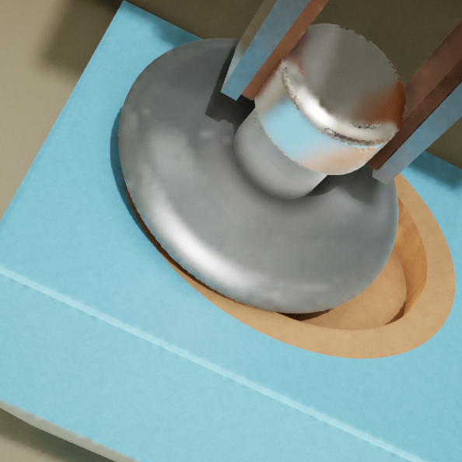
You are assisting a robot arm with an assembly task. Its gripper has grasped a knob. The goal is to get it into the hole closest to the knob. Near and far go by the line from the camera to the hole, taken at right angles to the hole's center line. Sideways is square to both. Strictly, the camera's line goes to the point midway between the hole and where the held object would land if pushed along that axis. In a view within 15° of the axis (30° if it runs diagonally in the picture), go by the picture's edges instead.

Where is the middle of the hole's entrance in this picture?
(295, 211)
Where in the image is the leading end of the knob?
(263, 171)
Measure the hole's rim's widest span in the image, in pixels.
302
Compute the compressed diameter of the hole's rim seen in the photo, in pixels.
178
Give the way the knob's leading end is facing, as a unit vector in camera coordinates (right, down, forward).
[-0.44, 0.43, 0.79]
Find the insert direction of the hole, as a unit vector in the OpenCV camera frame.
[-0.41, 0.66, 0.62]
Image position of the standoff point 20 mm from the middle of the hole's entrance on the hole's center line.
(334, 150)
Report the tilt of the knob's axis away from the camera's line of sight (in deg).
41
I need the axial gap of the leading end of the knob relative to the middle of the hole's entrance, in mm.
9.5
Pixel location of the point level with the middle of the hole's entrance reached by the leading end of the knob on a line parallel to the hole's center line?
(245, 200)
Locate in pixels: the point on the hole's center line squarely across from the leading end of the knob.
(313, 183)
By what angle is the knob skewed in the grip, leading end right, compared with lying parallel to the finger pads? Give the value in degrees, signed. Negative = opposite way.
0
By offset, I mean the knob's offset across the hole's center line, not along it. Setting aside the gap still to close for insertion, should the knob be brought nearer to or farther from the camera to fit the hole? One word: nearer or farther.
farther
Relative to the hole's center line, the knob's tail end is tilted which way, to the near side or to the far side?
near side
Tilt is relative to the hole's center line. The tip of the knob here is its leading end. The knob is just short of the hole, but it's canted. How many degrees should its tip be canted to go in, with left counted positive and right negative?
-8°
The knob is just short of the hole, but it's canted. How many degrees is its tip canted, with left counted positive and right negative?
+8°
